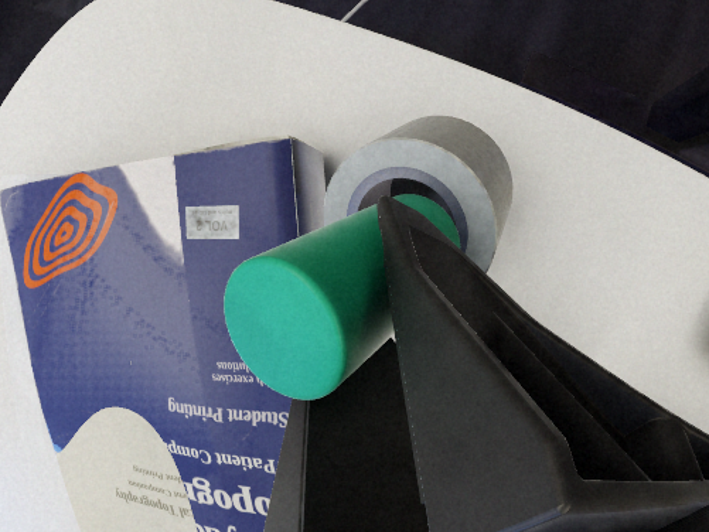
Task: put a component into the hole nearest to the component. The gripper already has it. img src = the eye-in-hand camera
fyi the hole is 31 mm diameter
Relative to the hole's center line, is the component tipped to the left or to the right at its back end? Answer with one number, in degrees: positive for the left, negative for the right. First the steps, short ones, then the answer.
Leading end at (413, 243)
50 mm back along its center line: (309, 309)
If it were straight, that would be at (337, 341)
The difference has a component of 28.9 px to the left
At about 4.6 px/mm, that's 28.9 / 4.6 = 6.3 mm
Its back end leans asin(6.3 / 50) = 7° that way, so its leading end points to the right
So: 7
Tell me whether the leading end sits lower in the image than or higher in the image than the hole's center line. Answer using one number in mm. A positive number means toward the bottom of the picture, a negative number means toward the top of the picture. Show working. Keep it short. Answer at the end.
Leading end at (413, 243), hole at (405, 229)
Gap along the axis ≈ 2.6 mm
Pushed straight in, it lands at (416, 239)
Its miss has a component of 8.8 px toward the bottom of the picture
Scale that way ≈ 3.14 px/mm
Offset = 8.8 / 3.14 = 2.8 mm
So: 2.8
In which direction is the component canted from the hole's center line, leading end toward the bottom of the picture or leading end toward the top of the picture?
Down
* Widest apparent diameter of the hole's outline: 106 px
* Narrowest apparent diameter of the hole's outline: 92 px
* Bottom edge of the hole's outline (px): (403, 276)
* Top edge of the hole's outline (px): (406, 178)
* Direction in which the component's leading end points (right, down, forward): [0.47, -0.21, 0.86]
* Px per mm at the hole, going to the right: 3.3
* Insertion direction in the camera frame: [0.36, -0.33, 0.87]
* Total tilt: 10°
